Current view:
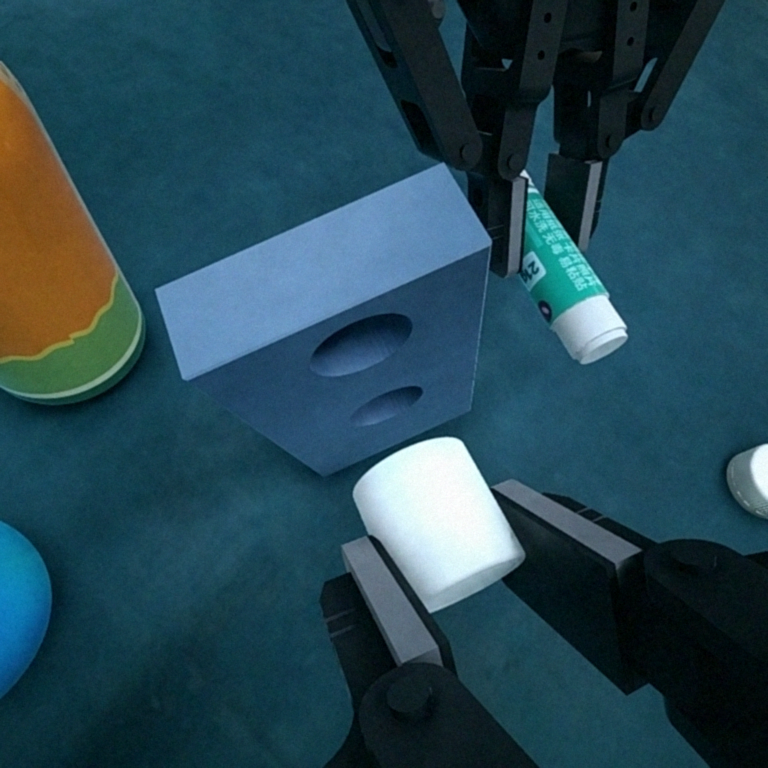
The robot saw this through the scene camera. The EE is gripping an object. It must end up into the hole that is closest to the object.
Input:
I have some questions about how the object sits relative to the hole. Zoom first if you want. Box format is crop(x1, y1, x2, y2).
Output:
crop(140, 260, 600, 720)
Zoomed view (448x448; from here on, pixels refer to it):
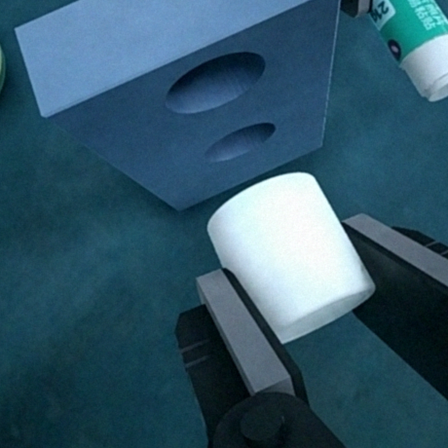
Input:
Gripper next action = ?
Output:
Tilt the object's back end 10 degrees away from the camera, pivoting on its leading end. Shift the object 2.0 mm right and 3.8 mm away from the camera. Then guide it straight in.
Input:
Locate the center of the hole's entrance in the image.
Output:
(216, 84)
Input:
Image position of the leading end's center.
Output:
(262, 206)
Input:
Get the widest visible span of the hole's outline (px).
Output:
108 px
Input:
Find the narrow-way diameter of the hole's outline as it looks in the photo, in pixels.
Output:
46 px
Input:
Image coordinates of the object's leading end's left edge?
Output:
(208, 232)
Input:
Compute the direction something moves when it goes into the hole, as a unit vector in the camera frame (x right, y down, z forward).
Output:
[-0.39, -0.85, 0.34]
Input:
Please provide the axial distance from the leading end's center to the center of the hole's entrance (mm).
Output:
31.9 mm
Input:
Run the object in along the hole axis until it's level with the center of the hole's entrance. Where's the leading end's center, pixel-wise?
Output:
(205, 81)
